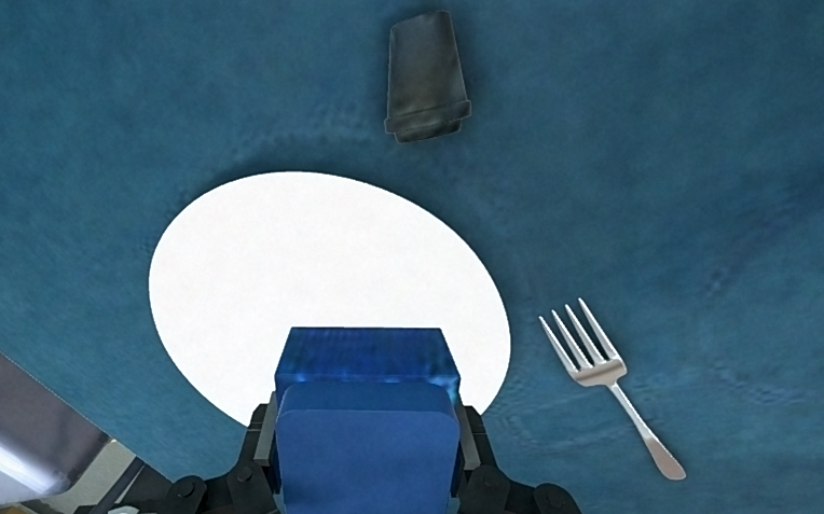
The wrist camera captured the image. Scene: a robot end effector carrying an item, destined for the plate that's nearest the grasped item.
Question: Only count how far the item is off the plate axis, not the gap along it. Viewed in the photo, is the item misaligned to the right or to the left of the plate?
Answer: Right

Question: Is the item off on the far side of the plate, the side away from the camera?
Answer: No

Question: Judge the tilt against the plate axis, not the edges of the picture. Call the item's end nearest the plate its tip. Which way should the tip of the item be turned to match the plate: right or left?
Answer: Right

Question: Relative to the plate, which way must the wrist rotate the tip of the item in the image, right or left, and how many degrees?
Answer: Right, 6 degrees

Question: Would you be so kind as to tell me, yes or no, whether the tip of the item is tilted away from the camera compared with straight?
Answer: Yes
